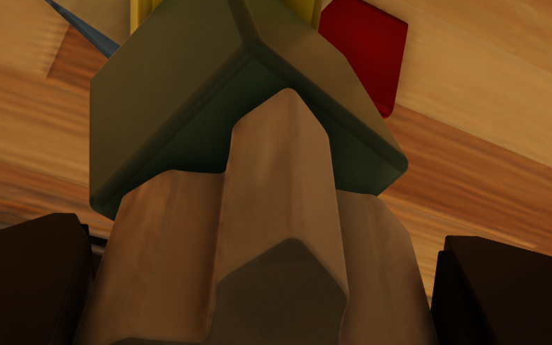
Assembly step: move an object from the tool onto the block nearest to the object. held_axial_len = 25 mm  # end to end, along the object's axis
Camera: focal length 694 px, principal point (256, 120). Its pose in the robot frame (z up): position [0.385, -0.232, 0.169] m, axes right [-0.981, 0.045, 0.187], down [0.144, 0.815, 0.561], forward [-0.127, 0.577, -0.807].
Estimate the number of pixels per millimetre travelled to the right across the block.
8.2
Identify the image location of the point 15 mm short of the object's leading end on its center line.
(263, 310)
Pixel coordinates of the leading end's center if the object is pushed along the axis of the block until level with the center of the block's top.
(257, 188)
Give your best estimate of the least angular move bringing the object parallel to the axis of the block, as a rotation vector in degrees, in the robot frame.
[-7, -12, 0]
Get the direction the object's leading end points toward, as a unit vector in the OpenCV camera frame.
[0.03, -0.47, 0.88]
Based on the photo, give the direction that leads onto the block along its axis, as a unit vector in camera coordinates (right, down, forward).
[-0.19, -0.56, 0.81]
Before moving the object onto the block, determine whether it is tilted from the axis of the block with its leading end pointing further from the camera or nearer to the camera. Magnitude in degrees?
Further, 9°
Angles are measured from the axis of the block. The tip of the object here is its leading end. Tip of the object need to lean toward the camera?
Yes
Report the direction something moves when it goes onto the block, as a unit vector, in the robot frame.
[0.00, 0.00, -1.00]
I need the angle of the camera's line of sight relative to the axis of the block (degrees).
42°
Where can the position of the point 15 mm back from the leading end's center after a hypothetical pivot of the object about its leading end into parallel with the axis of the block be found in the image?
(296, 320)
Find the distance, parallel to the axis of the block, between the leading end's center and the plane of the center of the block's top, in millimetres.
5.3 mm
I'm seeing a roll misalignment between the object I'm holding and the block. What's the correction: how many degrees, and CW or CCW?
9° CCW
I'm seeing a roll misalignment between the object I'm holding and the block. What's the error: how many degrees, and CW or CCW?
9° CW
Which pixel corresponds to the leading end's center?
(265, 217)
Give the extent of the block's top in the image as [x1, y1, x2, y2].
[83, 39, 417, 303]
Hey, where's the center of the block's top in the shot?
(256, 190)
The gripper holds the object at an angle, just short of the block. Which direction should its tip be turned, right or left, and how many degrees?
Left, 11 degrees
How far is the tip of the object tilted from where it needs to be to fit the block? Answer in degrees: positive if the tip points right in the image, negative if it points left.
+11°
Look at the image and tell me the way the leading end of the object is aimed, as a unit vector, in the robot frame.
[-0.21, 0.12, -0.97]
